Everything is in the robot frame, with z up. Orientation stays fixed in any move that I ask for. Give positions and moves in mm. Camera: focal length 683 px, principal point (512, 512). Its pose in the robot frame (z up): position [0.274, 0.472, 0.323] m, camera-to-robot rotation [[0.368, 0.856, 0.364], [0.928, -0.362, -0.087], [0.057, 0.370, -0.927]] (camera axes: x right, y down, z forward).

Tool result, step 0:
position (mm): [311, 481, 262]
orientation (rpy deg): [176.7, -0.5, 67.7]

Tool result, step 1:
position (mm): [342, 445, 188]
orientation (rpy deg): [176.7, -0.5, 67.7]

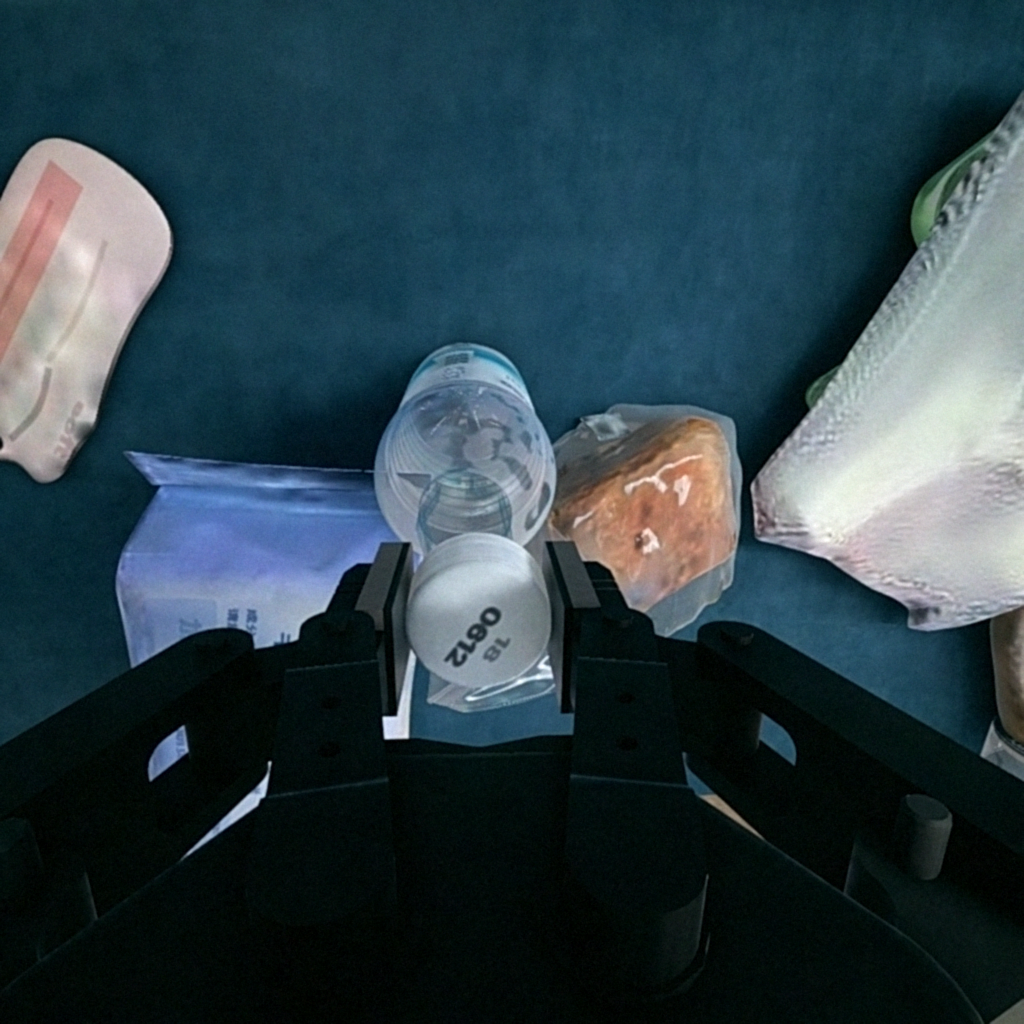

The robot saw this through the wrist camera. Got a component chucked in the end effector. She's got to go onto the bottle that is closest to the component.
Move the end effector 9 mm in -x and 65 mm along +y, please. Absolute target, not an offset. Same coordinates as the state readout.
[333, 510, 188]
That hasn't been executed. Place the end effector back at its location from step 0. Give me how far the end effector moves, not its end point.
[-31, 36, 74]
